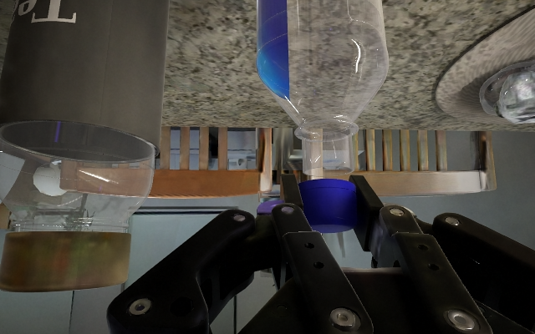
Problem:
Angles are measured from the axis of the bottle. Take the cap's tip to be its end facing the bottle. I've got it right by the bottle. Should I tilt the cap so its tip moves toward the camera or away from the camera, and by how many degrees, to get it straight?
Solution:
Tip toward the camera, 8°
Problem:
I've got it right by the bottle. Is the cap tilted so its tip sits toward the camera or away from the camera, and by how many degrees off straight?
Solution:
Tip away from the camera, 8°
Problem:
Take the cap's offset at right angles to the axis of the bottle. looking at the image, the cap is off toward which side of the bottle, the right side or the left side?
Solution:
the left side
